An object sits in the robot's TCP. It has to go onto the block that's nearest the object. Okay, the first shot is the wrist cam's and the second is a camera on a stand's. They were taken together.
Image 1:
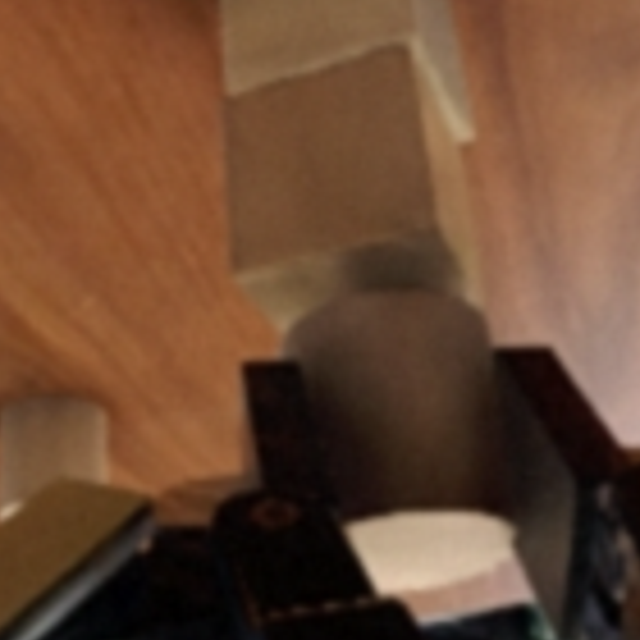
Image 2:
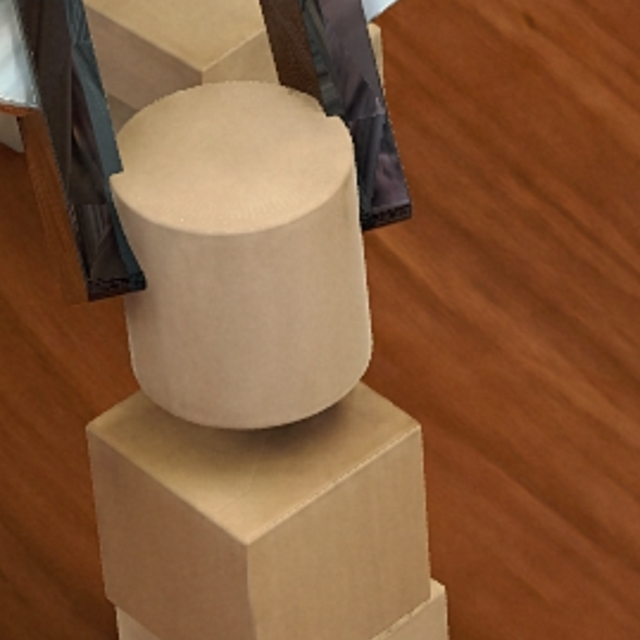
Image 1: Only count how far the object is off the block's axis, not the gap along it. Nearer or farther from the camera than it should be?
nearer
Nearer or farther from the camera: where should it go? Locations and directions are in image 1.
farther
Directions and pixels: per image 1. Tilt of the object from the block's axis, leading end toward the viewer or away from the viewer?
Away
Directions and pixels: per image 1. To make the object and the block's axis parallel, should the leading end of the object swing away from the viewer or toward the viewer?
Toward
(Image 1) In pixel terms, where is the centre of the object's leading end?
(384, 343)
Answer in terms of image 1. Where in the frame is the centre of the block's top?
(365, 299)
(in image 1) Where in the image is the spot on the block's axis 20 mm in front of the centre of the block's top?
(380, 433)
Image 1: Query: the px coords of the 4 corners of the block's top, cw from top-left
(227, 277), (438, 224), (490, 317), (303, 362)
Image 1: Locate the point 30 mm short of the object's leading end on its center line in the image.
(409, 554)
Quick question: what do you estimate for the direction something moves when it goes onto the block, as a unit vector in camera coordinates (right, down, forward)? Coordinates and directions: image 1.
[-0.05, -0.83, 0.56]
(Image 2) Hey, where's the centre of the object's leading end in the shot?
(252, 353)
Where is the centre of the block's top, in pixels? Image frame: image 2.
(253, 422)
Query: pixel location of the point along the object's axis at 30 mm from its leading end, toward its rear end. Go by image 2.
(230, 153)
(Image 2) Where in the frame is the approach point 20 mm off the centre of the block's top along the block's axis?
(242, 297)
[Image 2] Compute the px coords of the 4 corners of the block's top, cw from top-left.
(80, 423), (260, 306), (426, 422), (244, 544)
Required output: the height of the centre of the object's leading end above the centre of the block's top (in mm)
8 mm
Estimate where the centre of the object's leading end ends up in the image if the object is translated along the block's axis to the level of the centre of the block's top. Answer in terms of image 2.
(256, 404)
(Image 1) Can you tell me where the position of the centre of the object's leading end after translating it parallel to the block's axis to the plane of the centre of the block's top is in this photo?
(377, 288)
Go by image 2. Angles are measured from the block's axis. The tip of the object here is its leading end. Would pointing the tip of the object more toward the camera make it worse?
Yes
